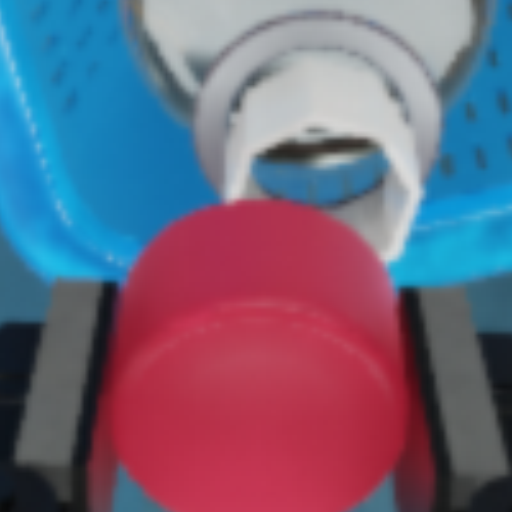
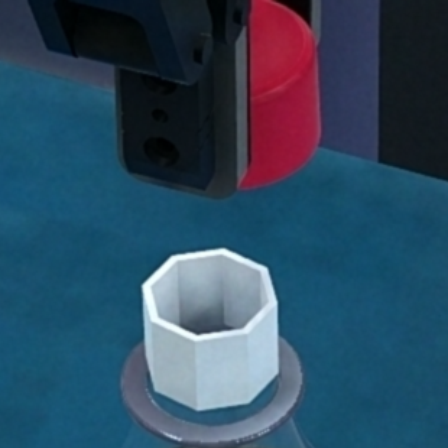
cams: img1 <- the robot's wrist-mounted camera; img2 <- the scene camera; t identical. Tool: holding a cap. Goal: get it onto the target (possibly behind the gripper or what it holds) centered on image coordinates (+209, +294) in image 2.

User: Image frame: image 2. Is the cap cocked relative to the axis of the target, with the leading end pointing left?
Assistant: No
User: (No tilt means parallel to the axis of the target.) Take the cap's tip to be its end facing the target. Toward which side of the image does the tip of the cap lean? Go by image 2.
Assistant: Right
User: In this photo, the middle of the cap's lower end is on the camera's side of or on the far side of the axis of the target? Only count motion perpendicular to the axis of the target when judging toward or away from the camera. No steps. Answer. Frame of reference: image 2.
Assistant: Far side
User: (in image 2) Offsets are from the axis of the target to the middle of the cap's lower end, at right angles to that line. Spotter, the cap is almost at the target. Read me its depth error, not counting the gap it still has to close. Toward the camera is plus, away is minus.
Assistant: -7 mm
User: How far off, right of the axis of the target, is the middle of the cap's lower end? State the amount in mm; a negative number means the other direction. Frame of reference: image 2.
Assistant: 5
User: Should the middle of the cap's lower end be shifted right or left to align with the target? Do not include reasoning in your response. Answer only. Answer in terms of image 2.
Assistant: Left
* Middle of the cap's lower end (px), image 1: [258, 318]
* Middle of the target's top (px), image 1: [322, 203]
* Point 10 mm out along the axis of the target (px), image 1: [325, 242]
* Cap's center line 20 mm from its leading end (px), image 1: [258, 427]
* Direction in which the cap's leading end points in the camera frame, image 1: [-0.01, -0.30, 0.95]
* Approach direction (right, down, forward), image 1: [-0.01, -0.27, 0.96]
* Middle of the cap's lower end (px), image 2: [235, 133]
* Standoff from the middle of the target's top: 32 mm
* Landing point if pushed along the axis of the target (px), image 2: [238, 269]
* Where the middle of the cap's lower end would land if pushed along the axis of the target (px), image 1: [258, 183]
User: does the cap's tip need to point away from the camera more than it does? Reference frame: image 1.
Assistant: yes
